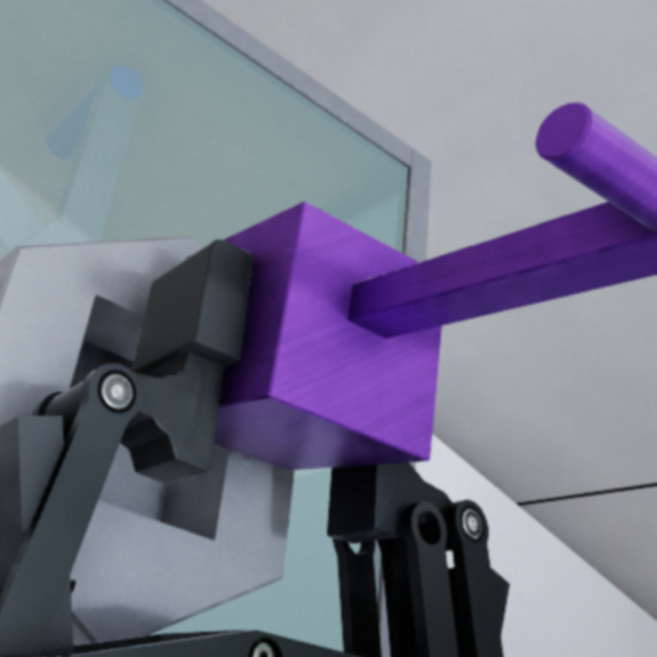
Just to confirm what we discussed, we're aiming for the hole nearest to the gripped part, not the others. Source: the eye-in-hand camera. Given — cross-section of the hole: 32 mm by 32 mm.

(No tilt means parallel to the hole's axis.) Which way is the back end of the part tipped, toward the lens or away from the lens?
Toward the lens
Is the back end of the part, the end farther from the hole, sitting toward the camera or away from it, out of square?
Toward the camera
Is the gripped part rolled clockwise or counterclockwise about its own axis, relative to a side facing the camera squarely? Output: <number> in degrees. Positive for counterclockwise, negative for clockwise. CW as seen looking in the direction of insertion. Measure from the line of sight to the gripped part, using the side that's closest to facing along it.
-31
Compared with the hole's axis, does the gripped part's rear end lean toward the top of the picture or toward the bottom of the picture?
down
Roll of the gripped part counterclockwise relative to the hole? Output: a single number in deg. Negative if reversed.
2
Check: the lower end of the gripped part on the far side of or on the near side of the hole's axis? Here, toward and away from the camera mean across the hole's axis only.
far side
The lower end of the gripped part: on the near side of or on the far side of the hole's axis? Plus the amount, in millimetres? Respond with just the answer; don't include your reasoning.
17.9 mm to the far side
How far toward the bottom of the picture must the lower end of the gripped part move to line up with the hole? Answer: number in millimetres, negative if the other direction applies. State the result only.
3.3
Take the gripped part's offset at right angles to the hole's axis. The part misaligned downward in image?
No
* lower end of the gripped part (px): (236, 363)
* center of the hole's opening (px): (154, 415)
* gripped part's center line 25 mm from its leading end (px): (327, 340)
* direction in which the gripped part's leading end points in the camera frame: [-0.54, 0.28, 0.80]
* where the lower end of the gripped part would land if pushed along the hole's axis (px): (225, 368)
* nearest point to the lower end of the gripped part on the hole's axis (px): (165, 411)
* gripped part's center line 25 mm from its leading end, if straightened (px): (332, 325)
